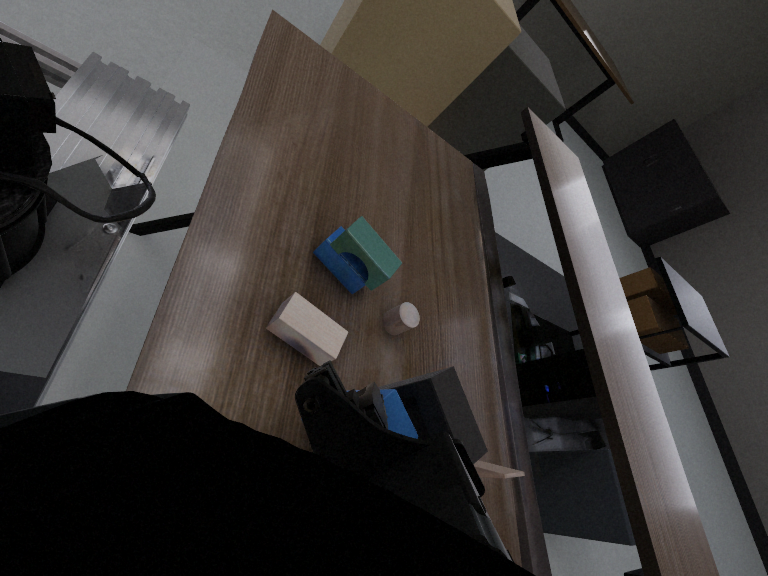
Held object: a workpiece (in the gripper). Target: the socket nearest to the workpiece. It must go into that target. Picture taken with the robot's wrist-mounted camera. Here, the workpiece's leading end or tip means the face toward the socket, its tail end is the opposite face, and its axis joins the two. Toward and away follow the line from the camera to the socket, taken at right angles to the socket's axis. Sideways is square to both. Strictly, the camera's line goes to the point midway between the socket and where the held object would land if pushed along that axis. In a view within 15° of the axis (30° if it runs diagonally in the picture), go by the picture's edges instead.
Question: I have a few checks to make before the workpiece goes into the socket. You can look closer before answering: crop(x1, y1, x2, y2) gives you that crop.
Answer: crop(310, 300, 500, 490)
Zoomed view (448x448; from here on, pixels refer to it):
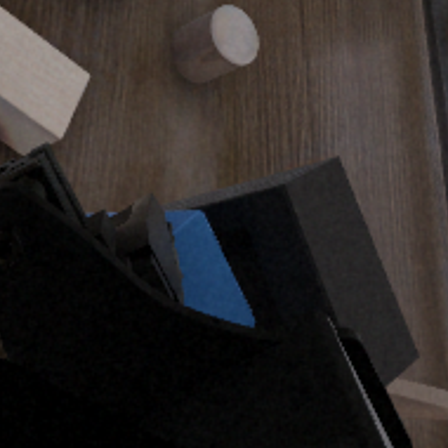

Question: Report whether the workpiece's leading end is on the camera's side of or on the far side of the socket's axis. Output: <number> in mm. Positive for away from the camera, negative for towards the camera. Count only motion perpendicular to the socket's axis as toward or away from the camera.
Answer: -9.9

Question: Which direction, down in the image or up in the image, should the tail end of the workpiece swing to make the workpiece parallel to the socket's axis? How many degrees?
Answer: up, 11°

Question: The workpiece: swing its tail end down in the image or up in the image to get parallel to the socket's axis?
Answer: up

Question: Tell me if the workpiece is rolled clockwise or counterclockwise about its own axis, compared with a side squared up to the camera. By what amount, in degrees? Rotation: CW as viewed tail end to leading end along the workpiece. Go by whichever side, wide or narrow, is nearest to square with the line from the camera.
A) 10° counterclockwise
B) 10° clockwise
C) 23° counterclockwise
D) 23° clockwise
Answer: D

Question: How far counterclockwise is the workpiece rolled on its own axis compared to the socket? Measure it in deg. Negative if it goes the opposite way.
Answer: -7
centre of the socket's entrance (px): [187, 304]
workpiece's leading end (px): [150, 262]
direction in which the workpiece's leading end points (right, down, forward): [0.67, -0.36, 0.65]
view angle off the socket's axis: 54°
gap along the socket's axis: 11.9 mm
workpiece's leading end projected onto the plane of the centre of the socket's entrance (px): [183, 244]
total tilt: 13°
